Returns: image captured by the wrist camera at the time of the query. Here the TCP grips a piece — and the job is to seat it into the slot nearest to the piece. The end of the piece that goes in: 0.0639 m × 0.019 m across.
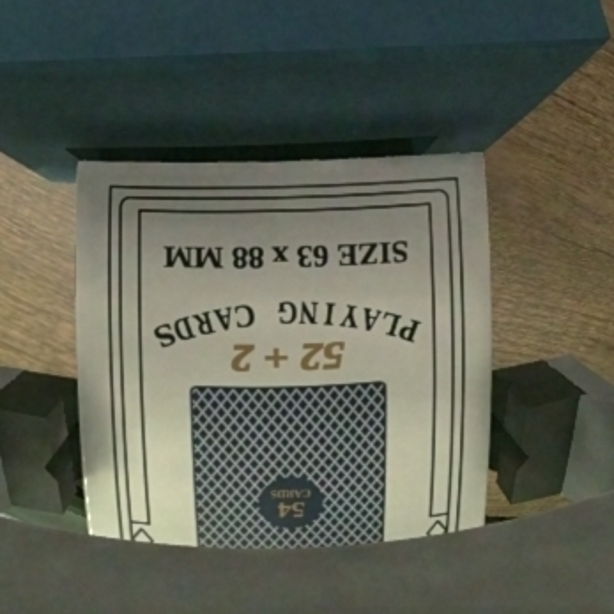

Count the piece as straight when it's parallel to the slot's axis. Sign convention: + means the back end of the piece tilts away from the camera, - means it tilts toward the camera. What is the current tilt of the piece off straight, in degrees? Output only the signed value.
+7

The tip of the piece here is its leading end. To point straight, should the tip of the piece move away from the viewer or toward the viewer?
away

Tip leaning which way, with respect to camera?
Toward the camera.

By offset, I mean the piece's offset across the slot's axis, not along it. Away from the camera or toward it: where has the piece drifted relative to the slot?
Toward it

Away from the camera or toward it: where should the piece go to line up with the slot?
Away from it

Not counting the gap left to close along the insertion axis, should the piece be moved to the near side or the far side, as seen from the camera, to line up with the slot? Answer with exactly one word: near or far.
far

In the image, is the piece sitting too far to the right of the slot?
Yes

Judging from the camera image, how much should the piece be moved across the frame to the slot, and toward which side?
5.1 mm toward the left

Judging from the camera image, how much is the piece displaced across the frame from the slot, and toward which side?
5.1 mm toward the right
